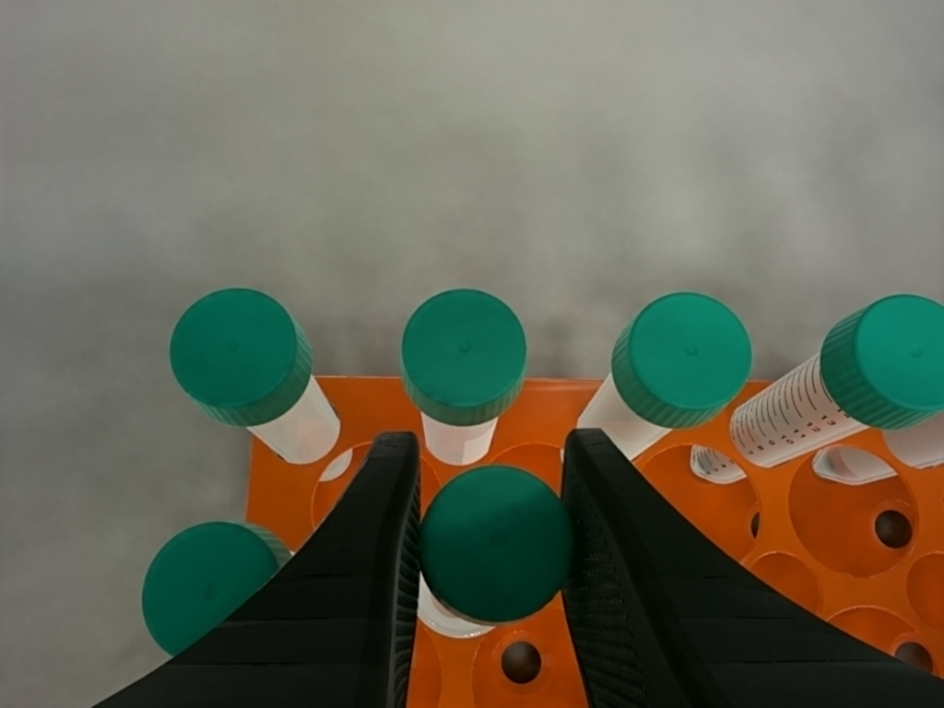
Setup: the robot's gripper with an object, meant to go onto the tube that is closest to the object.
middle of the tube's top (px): [462, 578]
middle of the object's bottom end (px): [493, 546]
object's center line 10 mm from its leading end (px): [497, 541]
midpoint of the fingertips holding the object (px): [489, 476]
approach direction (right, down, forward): [-0.03, 0.29, 0.96]
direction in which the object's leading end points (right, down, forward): [-0.02, 0.29, 0.96]
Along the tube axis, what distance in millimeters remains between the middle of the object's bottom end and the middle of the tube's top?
Hard to tell from nearly end-on: roughly 3 to 16 mm. A side view would settle it.
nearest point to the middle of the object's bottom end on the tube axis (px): [463, 577]
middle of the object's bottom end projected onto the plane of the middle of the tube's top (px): [491, 548]
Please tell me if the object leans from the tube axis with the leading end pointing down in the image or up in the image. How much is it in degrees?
0°
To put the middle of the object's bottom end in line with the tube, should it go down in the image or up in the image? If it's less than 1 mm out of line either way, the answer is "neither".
down
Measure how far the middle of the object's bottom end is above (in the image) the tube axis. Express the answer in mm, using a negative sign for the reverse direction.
4
